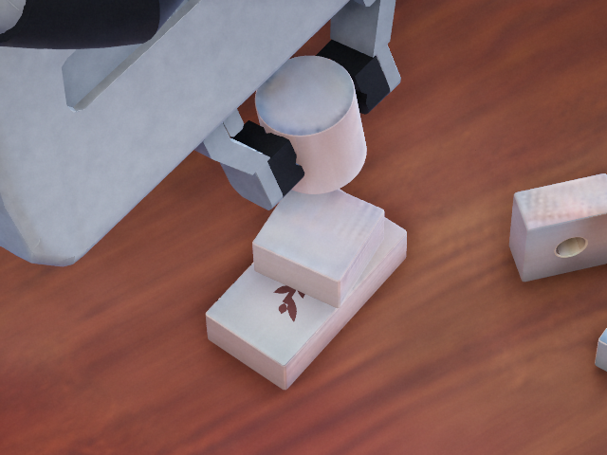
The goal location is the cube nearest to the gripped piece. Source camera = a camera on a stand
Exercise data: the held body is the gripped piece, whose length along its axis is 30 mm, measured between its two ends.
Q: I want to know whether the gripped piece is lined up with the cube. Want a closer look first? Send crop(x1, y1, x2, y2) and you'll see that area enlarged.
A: crop(160, 30, 470, 340)
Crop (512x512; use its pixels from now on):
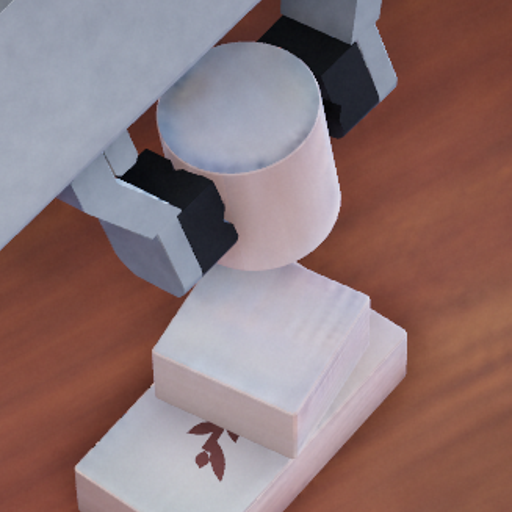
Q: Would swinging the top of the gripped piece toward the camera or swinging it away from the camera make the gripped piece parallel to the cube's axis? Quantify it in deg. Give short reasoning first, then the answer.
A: Bottom at [260, 205]
20 mm back along its center line: [245, 139]
If it were straight, that would be at [259, 138]
The difference has a component of 0.9 px toward the camera
At about 4.54 px/mm, that's 0.9 / 4.54 = 0.2 mm
Its top leans asin(0.2 / 20) = 1° that way, so its bottom points away from the camera
Final answer: 1 deg away
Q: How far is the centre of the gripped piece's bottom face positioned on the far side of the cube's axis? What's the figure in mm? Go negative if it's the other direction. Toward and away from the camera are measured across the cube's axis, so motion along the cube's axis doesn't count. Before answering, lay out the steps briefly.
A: Bottom at [260, 205], cube at [261, 323]
Gap along the axis ≈ 14.4 mm
Pushed straight on, it lands at [261, 251]
Its miss has a component of 71.3 px away from the camera
Scale that way ≈ 4.51 px/mm
Offset = 71.3 / 4.51 = 15.8 mm
Final answer: 15.8
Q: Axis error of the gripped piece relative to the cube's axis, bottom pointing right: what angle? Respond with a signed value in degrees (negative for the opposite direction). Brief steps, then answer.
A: Bottom at [260, 205]
20 mm back along its center line: [245, 139]
If it were straight, that would be at [259, 138]
The difference has a component of 13.7 px left
At about 5.69 px/mm, that's 13.7 / 5.69 = 2.4 mm
Its top leans asin(2.4 / 20) = 7° that way, so its bottom points right
Final answer: 7
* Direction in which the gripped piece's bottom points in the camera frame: [0.14, 0.55, 0.82]
